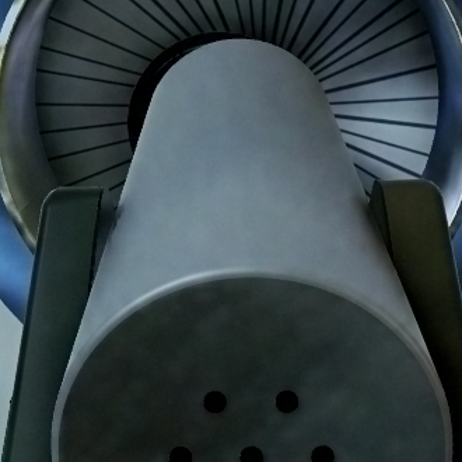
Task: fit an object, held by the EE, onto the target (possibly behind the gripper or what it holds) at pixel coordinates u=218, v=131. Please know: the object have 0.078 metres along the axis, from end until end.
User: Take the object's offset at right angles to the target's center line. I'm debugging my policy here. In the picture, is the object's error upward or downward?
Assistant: Upward
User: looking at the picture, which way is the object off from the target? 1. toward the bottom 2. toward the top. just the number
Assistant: 2
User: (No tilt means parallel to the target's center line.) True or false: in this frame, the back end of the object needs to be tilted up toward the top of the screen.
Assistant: True
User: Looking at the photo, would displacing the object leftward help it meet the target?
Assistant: Yes
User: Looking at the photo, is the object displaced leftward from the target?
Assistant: No
